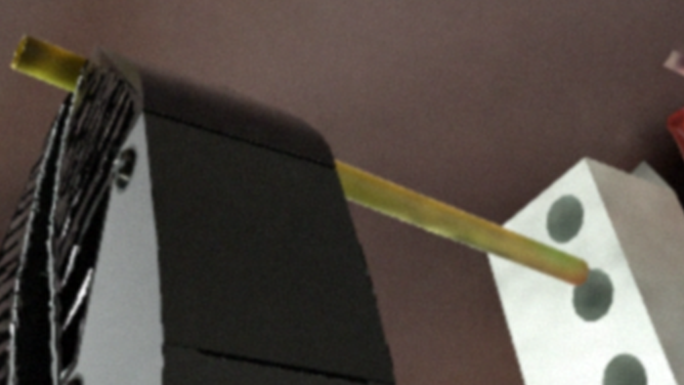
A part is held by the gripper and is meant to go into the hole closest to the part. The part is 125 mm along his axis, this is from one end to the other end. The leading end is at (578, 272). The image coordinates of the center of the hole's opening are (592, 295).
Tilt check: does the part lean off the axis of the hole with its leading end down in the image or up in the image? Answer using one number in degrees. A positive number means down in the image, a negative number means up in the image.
3

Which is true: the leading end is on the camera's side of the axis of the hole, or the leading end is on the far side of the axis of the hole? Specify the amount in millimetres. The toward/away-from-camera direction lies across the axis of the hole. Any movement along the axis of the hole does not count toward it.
camera's side, 3 mm
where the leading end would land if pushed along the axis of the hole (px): (606, 281)
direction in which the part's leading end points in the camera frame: [0.84, 0.37, 0.40]

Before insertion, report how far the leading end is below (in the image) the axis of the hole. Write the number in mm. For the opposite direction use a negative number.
-4

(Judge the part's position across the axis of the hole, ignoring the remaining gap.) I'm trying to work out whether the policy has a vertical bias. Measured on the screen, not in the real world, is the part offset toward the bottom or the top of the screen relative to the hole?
Top
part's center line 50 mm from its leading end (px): (391, 198)
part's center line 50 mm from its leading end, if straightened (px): (393, 213)
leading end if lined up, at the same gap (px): (564, 286)

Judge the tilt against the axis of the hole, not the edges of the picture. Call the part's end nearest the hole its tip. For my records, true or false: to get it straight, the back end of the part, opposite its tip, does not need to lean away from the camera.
True
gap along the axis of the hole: 9 mm
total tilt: 4 deg
